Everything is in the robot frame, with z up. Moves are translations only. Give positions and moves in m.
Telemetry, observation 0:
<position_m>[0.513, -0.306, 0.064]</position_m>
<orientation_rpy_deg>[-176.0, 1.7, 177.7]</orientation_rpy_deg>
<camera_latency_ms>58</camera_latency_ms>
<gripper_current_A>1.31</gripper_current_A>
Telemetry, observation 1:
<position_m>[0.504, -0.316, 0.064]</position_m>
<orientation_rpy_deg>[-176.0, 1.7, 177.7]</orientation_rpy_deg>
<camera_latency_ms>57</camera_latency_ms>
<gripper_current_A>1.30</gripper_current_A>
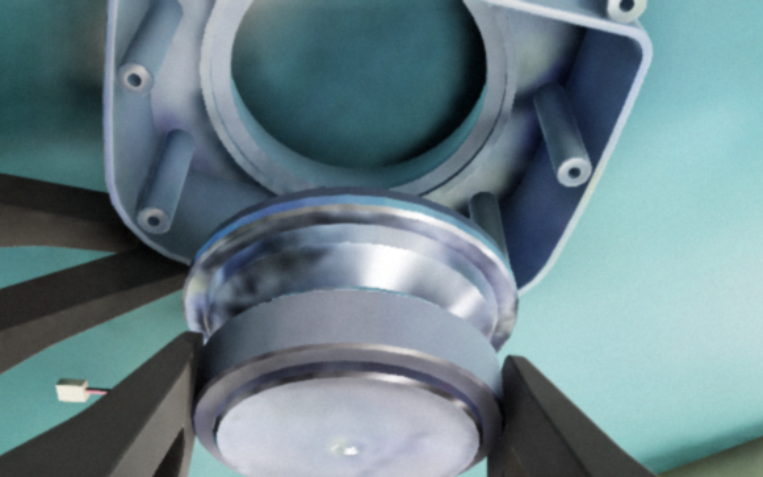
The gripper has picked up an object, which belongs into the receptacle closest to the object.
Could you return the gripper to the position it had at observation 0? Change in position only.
[0.009, 0.010, 0.000]

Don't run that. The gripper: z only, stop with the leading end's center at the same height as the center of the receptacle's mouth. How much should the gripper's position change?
[0.000, 0.000, -0.015]

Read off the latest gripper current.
1.30 A

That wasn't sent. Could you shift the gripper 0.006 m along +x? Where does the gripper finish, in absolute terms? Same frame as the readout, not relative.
[0.510, -0.316, 0.064]
